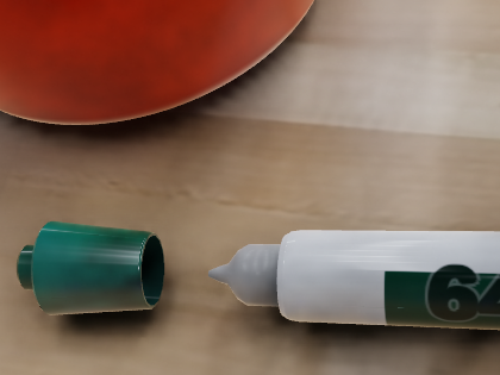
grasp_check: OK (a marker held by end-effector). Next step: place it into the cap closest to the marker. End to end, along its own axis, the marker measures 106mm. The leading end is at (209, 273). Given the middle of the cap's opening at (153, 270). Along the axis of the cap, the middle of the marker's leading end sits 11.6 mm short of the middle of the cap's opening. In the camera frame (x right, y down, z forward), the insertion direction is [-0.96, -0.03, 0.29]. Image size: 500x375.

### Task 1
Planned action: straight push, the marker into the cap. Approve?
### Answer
Yes. It's lined up and straight, so guide it straight in.

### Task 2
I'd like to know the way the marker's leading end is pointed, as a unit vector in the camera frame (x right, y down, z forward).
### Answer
[-0.96, -0.03, 0.29]

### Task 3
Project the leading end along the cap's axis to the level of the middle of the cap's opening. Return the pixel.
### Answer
(152, 272)

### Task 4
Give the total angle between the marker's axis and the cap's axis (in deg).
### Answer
0 degrees
